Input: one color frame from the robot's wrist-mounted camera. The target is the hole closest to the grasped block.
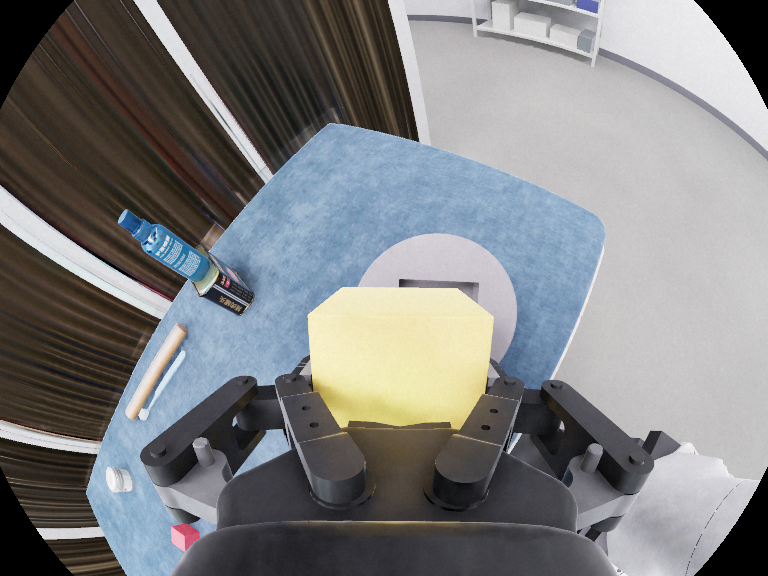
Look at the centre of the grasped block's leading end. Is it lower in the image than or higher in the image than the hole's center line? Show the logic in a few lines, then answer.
Leading end at (399, 343), hole at (437, 320)
Gap along the axis ≈ 75.7 mm
Pushed straight in, it lands at (399, 314)
Its miss has a component of 5.8 px toward the top of the picture
Scale that way ≈ 1.11 px/mm
Offset = 5.8 / 1.11 = 5.2 mm
Answer: Higher
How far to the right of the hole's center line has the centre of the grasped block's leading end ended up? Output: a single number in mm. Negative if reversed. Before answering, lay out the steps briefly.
Leading end at (399, 343), hole at (437, 320)
Gap along the axis ≈ 75.7 mm
Pushed straight in, it lands at (399, 314)
Its miss has a component of 38.1 px to the left
Scale that way ≈ 1.14 px/mm
Offset = 38.1 / 1.14 = 33.4 mm
Answer: -33.4
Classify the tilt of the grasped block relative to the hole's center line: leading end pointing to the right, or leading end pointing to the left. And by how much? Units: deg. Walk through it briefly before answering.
Leading end at (399, 343)
50 mm back along its center line: (399, 379)
If it were straight, that would be at (398, 378)
The difference has a component of 0.6 px to the right
At about 2.2 px/mm, that's 0.6 / 2.2 = 0.3 mm
Its tail end leans asin(0.3 / 50) = 0° that way
Answer: 0°
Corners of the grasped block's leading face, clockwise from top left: (342, 286), (457, 288), (450, 391), (345, 390)
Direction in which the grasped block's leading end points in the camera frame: [0.05, -0.15, 0.99]
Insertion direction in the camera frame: [0.05, -0.15, 0.99]
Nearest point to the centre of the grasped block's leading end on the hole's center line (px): (452, 350)
